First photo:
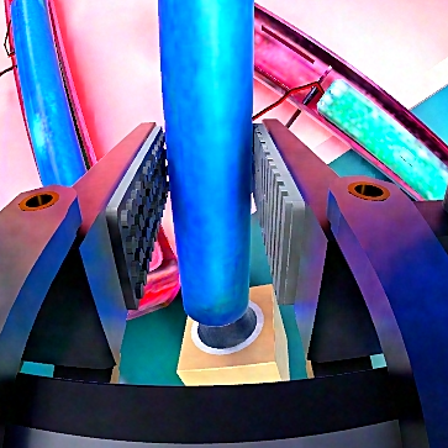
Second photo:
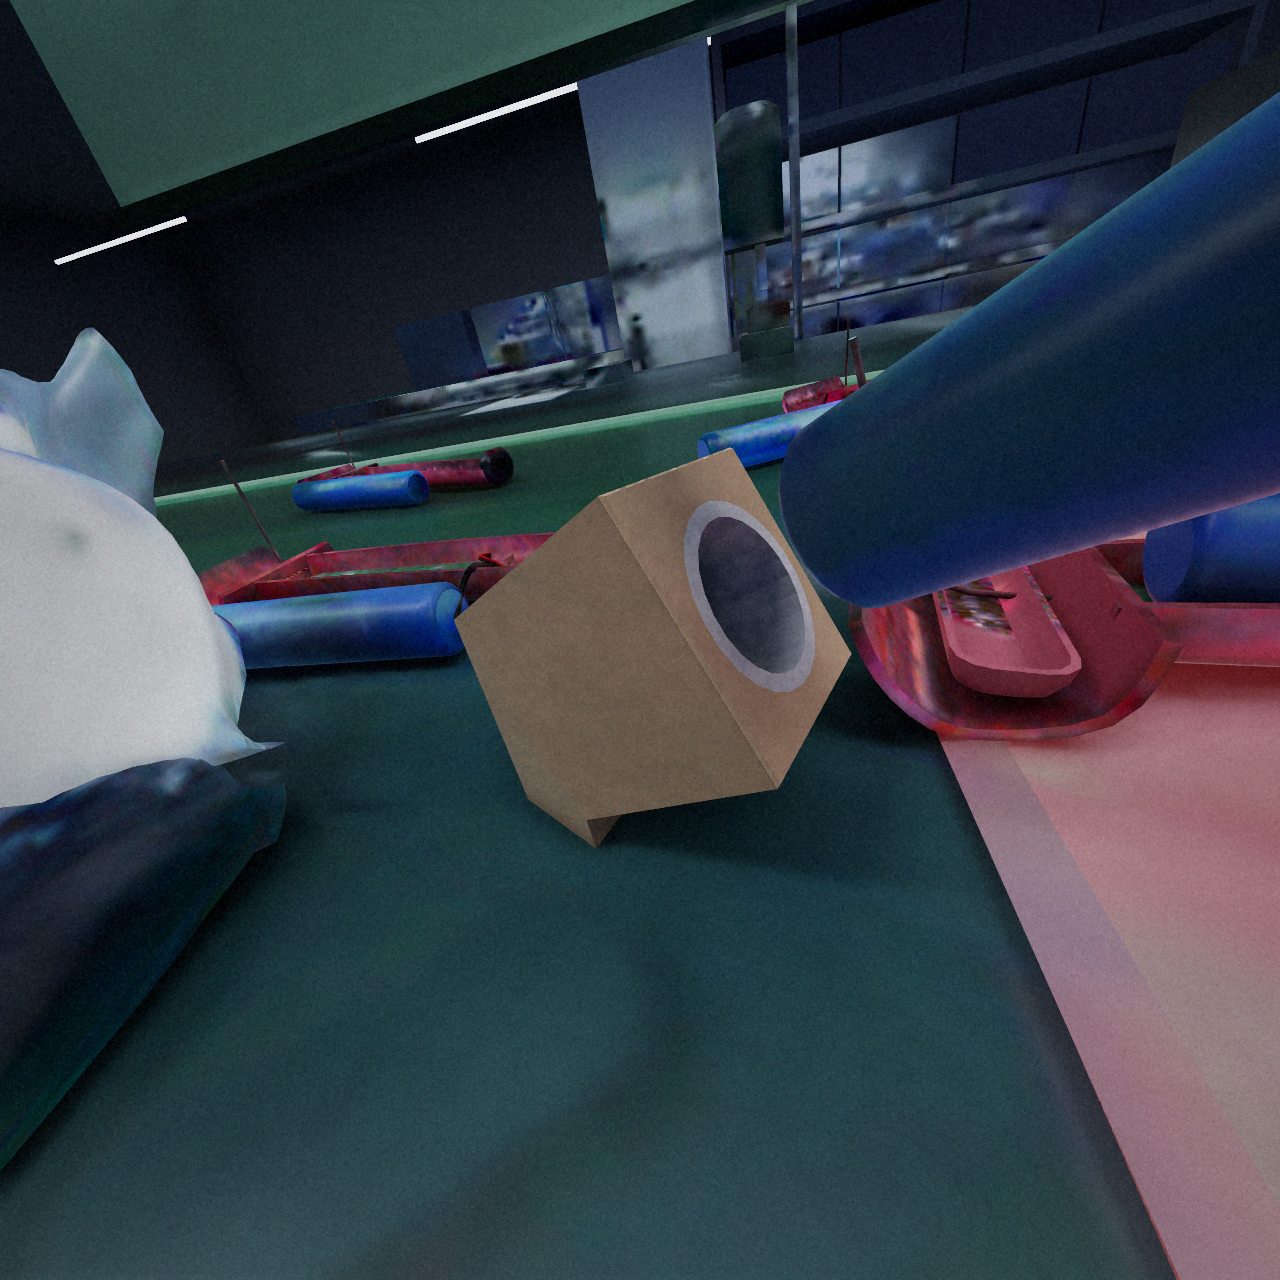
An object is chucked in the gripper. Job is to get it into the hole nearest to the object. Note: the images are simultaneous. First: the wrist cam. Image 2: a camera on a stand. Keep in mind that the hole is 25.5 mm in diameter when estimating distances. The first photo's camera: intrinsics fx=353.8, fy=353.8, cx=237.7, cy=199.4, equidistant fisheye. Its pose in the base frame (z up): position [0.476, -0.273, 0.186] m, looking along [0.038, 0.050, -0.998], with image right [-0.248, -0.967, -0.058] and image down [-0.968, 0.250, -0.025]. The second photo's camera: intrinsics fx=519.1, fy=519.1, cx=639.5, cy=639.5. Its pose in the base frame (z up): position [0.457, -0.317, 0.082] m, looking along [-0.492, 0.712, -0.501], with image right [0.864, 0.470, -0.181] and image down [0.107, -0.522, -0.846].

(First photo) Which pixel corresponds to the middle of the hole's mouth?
[226, 324]
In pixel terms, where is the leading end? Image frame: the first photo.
[216, 305]
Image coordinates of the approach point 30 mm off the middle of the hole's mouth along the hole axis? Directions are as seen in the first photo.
[204, 271]
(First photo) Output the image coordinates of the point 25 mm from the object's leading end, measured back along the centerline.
[213, 253]
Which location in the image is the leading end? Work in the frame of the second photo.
[838, 520]
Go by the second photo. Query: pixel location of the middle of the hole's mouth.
[756, 592]
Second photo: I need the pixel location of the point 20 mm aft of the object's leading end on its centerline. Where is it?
[1008, 439]
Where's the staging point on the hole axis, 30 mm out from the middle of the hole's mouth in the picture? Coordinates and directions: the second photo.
[971, 488]
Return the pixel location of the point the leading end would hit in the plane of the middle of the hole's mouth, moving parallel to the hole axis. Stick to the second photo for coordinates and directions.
[741, 571]
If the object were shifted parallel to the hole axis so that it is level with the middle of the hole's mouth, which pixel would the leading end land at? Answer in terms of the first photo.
[227, 331]
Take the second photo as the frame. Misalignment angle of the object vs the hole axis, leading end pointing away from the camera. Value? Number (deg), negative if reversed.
+14
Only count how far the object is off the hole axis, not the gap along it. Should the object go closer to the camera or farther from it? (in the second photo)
Farther
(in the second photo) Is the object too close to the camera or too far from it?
Too close
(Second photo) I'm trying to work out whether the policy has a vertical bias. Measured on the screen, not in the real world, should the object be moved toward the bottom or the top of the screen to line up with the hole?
Bottom
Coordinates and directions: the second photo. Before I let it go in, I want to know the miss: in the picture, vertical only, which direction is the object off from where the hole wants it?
Up
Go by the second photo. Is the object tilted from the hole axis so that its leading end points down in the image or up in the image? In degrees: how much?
3 deg up
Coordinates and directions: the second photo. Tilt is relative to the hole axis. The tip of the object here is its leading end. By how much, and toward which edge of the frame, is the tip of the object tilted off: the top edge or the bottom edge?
3° toward the top edge
